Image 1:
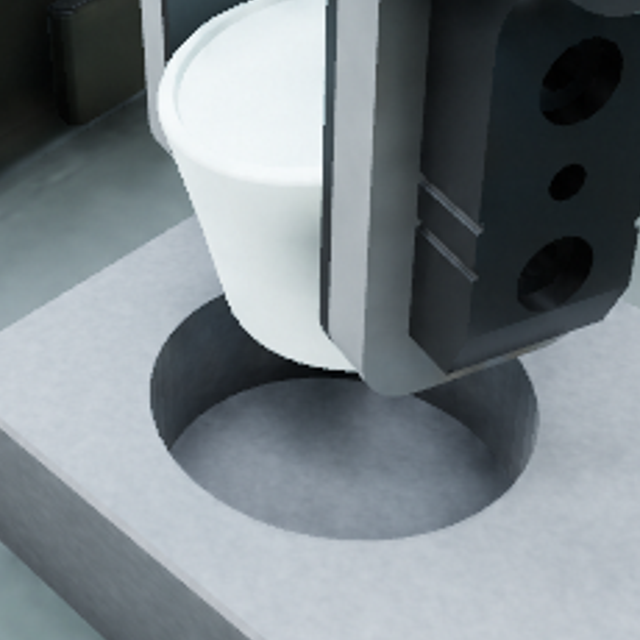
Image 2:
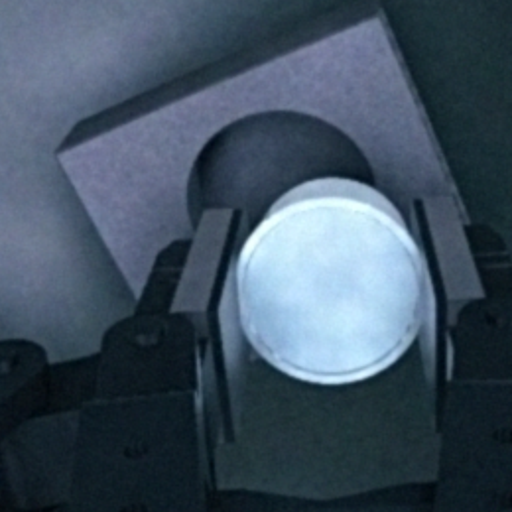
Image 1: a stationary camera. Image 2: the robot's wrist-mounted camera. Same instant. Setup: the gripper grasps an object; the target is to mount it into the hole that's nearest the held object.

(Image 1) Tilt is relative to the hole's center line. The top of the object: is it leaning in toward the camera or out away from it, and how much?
In toward the camera, 7 degrees
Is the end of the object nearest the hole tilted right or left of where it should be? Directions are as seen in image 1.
right
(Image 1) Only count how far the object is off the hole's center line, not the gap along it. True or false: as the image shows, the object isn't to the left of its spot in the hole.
True
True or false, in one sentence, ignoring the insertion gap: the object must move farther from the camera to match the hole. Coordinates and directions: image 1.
False, it must not move farther from the camera.
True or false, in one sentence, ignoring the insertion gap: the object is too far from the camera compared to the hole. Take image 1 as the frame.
True, it is too far from the camera.
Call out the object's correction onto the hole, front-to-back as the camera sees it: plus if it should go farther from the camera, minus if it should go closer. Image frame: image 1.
-11.8 mm
